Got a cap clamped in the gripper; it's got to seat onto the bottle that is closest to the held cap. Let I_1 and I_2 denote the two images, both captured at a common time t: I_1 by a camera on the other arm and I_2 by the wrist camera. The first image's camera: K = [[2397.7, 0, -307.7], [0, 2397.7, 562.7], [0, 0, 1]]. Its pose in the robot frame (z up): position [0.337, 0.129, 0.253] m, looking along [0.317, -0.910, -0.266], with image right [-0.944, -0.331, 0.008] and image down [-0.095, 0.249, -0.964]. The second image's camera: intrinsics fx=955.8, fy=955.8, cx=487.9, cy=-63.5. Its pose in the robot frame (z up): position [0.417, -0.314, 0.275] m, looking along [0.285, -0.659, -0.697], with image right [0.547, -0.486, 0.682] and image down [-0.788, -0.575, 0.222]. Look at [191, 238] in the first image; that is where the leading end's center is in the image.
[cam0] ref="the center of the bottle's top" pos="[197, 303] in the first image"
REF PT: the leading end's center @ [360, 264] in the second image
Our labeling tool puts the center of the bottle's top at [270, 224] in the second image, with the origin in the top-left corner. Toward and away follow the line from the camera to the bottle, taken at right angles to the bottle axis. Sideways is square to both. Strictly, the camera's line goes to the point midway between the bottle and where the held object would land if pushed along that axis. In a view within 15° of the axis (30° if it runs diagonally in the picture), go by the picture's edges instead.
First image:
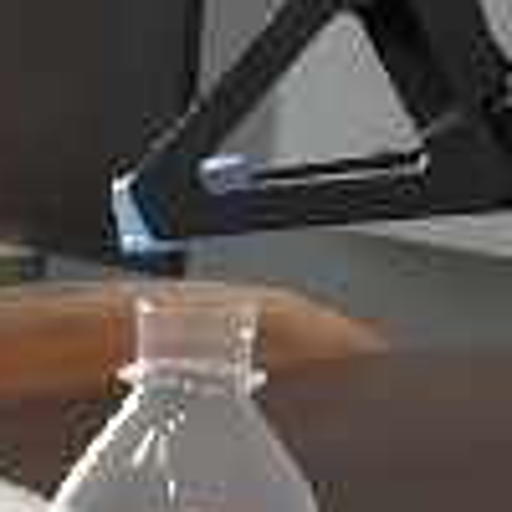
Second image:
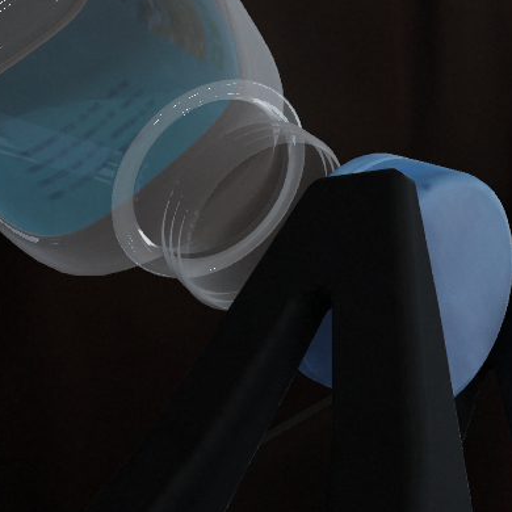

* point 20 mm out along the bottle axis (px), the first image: [202, 214]
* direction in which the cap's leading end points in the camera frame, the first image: [0.21, 0.96, 0.20]
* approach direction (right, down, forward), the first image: [-0.01, 0.96, 0.27]
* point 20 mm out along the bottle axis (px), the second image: [352, 291]
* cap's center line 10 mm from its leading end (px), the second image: [414, 283]
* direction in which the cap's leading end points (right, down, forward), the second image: [-0.78, -0.03, 0.62]
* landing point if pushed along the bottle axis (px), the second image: [305, 221]
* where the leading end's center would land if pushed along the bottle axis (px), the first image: [187, 299]

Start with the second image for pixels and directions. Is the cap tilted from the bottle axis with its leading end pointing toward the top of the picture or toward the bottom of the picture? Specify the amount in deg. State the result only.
13 deg down

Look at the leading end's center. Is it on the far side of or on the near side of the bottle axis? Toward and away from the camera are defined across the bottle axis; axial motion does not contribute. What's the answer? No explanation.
far side

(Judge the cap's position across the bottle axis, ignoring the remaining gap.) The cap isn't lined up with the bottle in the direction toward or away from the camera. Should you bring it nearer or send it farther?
Nearer

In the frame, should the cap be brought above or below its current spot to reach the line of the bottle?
Below

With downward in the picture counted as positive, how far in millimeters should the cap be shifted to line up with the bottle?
+3.3 mm

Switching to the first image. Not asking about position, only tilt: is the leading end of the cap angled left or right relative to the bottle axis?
right

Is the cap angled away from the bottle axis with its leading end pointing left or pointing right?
right
